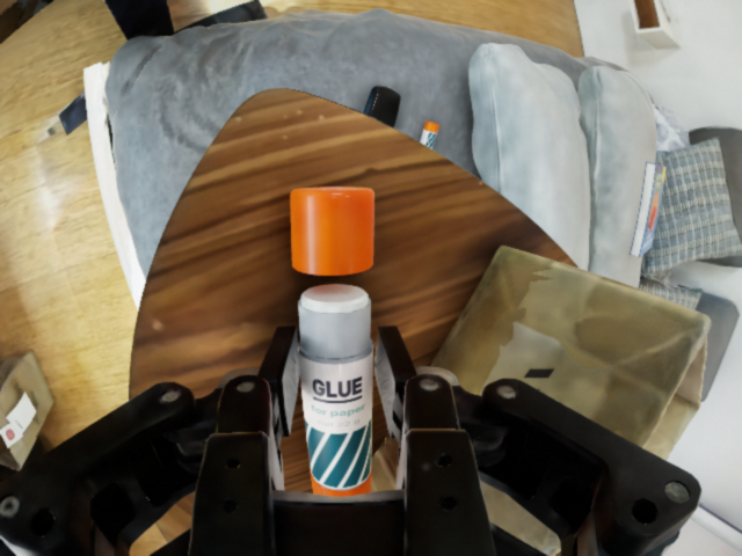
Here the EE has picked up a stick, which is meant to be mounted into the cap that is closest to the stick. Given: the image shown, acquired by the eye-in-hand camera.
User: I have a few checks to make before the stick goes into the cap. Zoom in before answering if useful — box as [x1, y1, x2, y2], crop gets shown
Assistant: [140, 180, 470, 510]
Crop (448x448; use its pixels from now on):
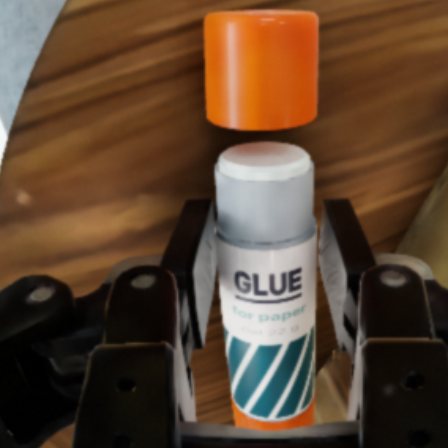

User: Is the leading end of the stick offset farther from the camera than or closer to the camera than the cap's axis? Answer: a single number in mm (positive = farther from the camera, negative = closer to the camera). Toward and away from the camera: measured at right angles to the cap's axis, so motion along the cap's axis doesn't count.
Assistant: -4

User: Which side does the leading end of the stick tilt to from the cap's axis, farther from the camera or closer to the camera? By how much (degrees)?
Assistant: 3° farther

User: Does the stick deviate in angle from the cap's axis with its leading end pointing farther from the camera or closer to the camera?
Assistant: farther

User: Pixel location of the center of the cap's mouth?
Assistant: [262, 114]

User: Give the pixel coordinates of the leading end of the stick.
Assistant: [264, 152]

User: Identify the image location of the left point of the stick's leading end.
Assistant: [217, 153]

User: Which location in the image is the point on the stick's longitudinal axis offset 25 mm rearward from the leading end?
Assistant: [266, 243]

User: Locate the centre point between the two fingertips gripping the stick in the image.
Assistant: [265, 230]

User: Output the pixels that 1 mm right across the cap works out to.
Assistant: 4.1

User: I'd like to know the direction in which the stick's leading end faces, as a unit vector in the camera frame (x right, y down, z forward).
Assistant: [0.01, -0.97, -0.25]

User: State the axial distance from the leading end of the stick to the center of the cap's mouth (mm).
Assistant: 9

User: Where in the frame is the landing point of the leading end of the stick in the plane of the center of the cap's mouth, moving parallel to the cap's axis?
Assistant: [263, 118]

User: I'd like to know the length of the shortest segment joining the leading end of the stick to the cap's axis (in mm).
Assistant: 4
